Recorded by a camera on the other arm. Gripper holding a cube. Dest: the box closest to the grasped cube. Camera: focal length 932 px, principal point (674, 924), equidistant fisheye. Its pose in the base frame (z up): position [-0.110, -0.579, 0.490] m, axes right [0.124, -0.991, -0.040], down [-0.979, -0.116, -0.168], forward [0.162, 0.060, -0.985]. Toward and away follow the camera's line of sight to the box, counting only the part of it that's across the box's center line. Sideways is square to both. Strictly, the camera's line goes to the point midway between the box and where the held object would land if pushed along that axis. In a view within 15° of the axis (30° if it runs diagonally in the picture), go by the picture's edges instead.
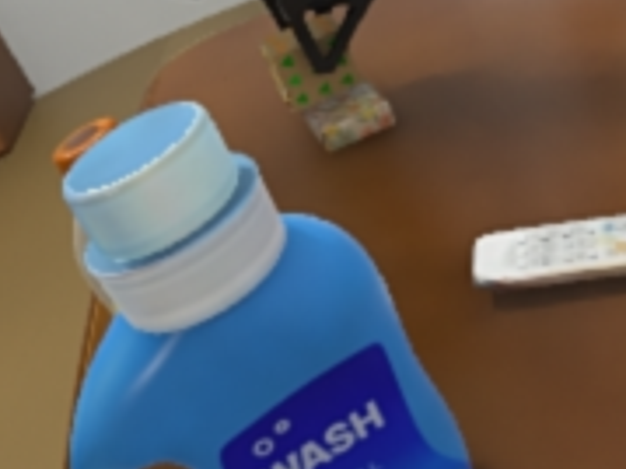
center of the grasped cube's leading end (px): (320, 88)
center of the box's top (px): (336, 95)
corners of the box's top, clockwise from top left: (289, 90), (350, 63), (389, 103), (321, 132)
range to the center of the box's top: 81.4 cm
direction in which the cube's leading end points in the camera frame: [0.05, 0.20, 0.98]
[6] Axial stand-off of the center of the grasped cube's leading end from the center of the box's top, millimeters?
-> Unclear at this size: about 0 to 27 mm. A closer look would help.
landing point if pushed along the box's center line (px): (322, 94)
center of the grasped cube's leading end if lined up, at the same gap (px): (334, 89)
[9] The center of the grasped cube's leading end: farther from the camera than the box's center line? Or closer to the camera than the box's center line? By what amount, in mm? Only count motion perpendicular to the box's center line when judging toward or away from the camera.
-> Can't tell exactly from this view: probably between 13 mm closer and 16 mm farther. A closer look or another angle would help.
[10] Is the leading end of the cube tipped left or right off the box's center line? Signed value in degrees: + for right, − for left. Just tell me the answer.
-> 0
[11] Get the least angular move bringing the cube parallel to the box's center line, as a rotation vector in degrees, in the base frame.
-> [1, -2, 0]
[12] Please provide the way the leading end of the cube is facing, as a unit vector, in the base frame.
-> [-0.03, -0.02, -1.00]
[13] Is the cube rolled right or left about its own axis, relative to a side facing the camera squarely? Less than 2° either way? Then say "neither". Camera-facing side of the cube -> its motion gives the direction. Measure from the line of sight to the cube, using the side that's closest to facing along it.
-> right
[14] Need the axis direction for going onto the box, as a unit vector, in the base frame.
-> [0.00, 0.00, -1.00]
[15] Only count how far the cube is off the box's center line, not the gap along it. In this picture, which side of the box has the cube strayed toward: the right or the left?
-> It has strayed toward the left.
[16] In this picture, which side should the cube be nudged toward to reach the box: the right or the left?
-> It should be nudged toward the right.
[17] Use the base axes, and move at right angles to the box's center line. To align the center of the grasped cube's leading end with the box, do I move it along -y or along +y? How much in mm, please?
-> Unclear from this view: probably between 17 mm -y and 4 mm -y. A closer look or another angle would help.
